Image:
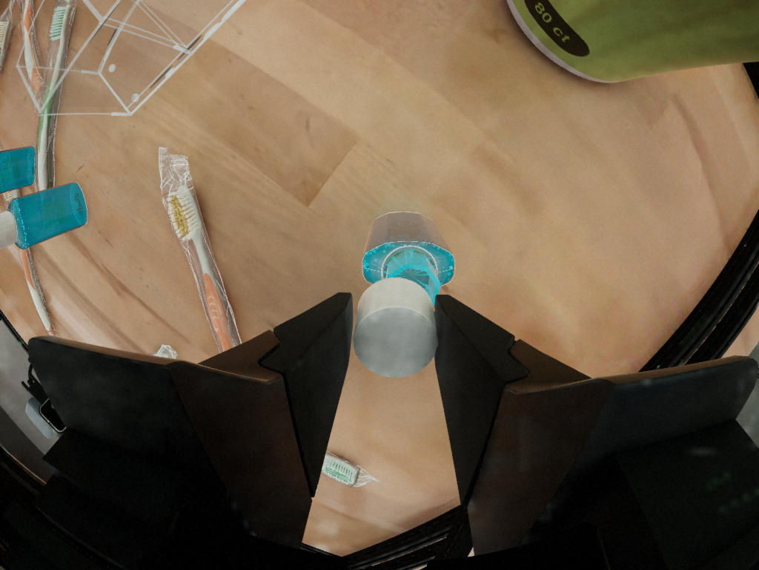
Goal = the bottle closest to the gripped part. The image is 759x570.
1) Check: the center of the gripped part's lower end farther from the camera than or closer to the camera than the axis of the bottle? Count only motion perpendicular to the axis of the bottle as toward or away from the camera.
farther
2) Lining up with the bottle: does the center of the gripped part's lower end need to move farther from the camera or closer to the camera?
closer
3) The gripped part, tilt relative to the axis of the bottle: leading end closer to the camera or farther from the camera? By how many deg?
0 deg
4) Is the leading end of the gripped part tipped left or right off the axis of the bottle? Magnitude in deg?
0 deg
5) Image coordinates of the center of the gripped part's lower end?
(395, 312)
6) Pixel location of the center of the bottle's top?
(412, 290)
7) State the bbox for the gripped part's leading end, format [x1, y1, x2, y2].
[357, 276, 433, 344]
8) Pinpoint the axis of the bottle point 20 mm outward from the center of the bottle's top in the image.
(416, 320)
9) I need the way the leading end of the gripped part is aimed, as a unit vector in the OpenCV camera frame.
[0.04, -0.38, 0.92]
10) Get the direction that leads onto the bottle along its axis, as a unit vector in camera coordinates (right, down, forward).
[0.04, -0.38, 0.92]
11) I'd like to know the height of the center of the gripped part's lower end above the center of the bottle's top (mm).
6.4 mm
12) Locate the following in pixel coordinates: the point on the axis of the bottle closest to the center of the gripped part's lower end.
(413, 298)
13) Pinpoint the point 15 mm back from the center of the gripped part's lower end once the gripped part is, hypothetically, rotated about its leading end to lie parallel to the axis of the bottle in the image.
(395, 338)
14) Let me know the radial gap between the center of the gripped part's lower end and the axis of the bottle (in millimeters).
7.0 mm
